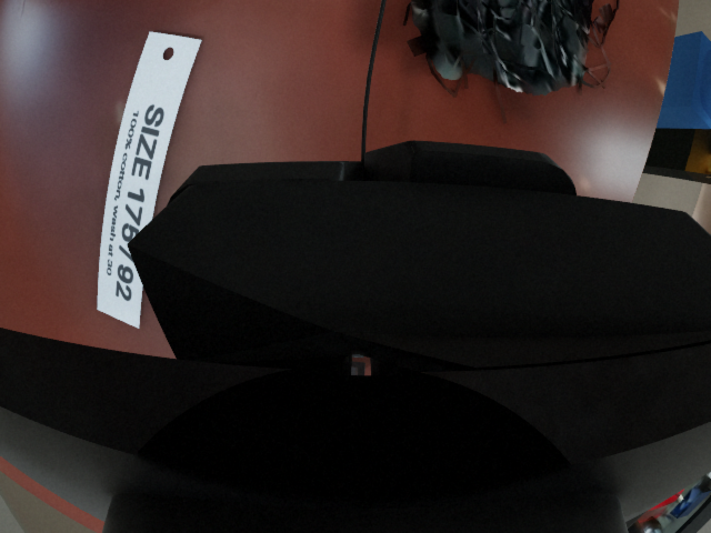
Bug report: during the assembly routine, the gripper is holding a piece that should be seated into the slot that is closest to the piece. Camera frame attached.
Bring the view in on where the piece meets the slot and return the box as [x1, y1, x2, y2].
[290, 320, 410, 440]
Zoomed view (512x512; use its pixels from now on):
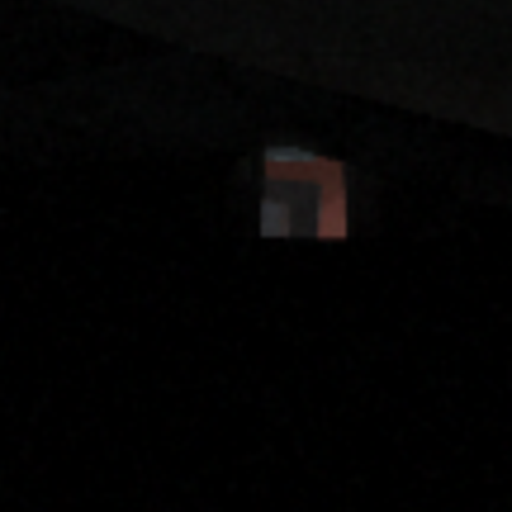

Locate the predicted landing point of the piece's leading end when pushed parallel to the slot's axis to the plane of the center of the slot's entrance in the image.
(253, 238)

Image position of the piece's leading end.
(265, 152)

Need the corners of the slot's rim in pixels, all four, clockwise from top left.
(170, 192), (283, 204), (280, 238), (165, 225)

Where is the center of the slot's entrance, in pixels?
(225, 215)

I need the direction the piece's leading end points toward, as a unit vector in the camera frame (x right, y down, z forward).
[-0.06, 0.86, 0.50]

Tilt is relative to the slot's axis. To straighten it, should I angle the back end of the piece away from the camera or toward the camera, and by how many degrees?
Toward the camera, 7.9 degrees

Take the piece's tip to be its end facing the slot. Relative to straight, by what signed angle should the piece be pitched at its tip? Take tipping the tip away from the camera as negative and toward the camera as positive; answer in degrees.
-7.9°

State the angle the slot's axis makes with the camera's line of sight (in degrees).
35.2°

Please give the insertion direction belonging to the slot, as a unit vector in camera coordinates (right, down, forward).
[-0.09, 0.78, 0.62]

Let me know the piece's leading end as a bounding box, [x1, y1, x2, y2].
[210, 137, 320, 166]

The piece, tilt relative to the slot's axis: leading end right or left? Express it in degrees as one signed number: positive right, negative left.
2.3

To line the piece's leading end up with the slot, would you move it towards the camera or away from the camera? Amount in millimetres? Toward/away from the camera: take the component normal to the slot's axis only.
Away, 2.5 mm

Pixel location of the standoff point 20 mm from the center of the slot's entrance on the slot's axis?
(238, 98)

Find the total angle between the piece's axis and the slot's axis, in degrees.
8.3°
